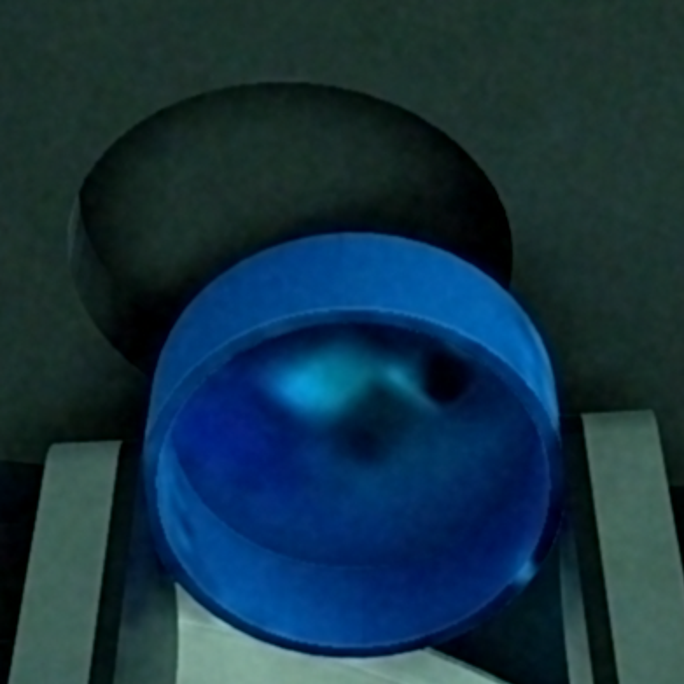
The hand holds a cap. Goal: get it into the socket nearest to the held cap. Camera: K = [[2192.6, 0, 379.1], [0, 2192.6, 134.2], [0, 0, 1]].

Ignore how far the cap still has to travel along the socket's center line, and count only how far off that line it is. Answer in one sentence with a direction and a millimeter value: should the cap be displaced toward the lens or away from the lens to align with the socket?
It should be displaced 10 mm toward the lens.
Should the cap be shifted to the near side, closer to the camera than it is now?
Yes
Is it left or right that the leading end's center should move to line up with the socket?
left
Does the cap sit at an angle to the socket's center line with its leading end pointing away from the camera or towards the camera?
away
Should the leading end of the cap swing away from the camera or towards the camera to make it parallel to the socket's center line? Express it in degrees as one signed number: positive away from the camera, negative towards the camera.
-12
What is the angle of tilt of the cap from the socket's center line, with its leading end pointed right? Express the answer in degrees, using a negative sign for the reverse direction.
-1
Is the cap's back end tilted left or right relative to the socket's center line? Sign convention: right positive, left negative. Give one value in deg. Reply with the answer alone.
1
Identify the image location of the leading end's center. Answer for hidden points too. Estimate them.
[353, 406]
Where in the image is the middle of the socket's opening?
[290, 260]
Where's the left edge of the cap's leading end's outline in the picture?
[152, 398]
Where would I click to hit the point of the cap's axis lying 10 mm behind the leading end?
[353, 485]
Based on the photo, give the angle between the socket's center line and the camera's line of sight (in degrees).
41
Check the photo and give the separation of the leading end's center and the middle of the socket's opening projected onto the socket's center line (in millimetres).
5
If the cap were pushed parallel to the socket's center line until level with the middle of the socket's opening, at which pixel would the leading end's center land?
[355, 358]
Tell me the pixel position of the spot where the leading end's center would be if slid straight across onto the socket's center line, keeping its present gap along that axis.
[287, 307]
